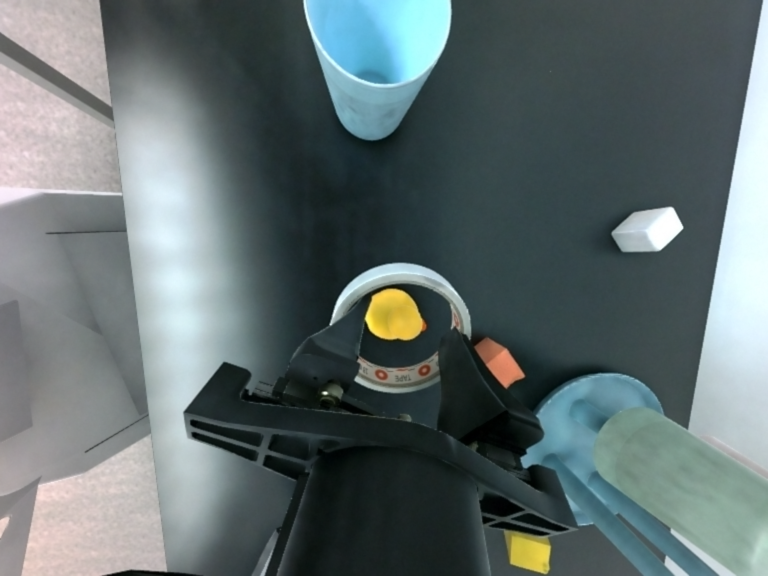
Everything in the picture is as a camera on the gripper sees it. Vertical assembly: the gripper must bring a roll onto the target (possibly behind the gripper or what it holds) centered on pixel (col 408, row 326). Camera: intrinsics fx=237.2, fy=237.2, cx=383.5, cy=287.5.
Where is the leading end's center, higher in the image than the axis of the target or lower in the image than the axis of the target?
higher
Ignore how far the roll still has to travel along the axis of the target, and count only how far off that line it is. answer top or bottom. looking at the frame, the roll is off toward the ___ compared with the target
top
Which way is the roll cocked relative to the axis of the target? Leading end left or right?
right
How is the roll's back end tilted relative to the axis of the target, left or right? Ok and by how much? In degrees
left, 5 deg
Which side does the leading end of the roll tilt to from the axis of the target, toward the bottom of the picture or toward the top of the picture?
up
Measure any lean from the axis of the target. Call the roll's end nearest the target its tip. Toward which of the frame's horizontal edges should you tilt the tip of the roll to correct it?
Toward the bottom edge
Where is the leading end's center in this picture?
x=398, y=324
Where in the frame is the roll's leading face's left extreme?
x=333, y=324
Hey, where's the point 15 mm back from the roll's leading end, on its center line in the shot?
x=400, y=337
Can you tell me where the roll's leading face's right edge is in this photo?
x=461, y=325
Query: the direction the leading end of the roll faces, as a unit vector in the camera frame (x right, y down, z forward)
[-0.04, -0.40, 0.92]
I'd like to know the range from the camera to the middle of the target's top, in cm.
18.8 cm
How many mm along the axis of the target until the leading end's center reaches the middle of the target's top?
17.2 mm
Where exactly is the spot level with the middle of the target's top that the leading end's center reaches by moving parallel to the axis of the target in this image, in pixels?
x=393, y=318
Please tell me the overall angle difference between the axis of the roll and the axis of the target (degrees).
17 deg
